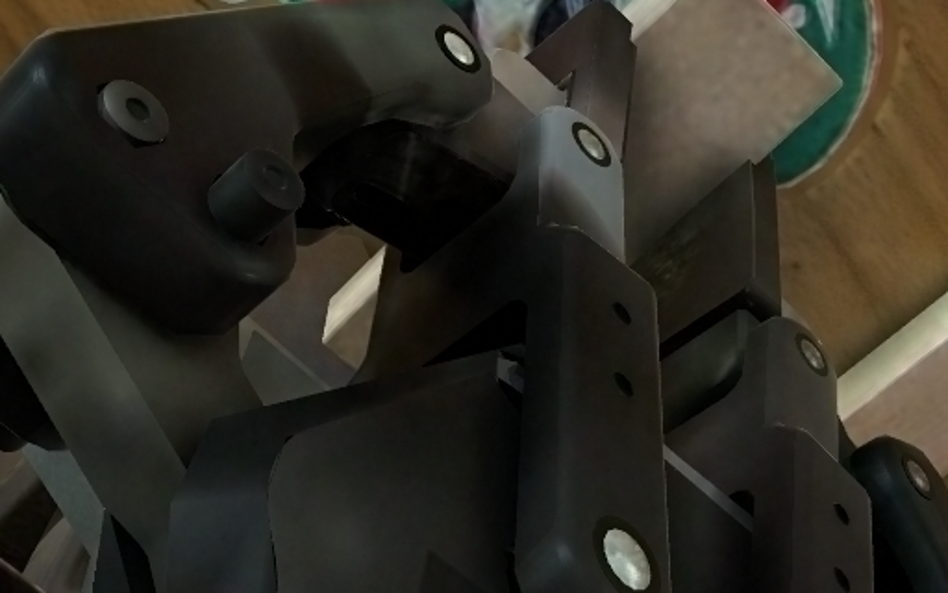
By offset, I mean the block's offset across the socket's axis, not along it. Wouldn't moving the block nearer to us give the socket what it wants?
No
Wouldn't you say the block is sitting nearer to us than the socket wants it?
Yes
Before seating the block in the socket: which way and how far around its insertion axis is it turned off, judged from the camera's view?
counterclockwise 3°
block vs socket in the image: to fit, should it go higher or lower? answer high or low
high
